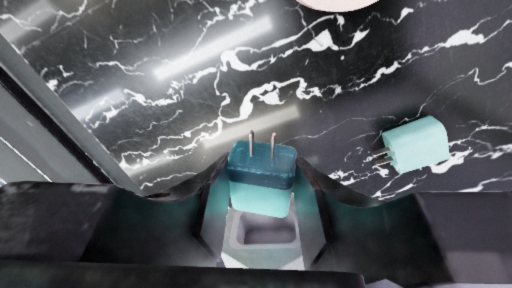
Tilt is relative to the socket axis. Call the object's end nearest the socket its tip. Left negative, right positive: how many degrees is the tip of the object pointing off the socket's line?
-7°
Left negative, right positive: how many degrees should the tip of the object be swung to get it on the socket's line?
7°
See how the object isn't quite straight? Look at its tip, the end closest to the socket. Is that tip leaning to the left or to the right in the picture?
Left
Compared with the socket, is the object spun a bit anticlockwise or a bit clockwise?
clockwise
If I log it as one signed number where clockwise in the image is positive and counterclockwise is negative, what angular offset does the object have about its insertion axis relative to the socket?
9°
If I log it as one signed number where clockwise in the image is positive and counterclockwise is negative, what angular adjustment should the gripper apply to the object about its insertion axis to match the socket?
-9°
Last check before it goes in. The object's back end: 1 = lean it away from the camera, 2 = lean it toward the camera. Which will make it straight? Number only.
1
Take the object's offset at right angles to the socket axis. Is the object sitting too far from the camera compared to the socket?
Yes
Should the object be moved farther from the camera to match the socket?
No
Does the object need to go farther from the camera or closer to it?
Closer to the camera, by 2.3 mm.
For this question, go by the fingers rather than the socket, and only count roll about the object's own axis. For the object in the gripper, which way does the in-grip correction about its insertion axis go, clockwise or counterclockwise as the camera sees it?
counterclockwise
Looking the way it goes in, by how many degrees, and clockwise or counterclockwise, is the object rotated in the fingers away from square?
It's rotated 10° clockwise away from square.
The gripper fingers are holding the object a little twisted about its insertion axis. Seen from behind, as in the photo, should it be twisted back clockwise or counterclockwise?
Counterclockwise
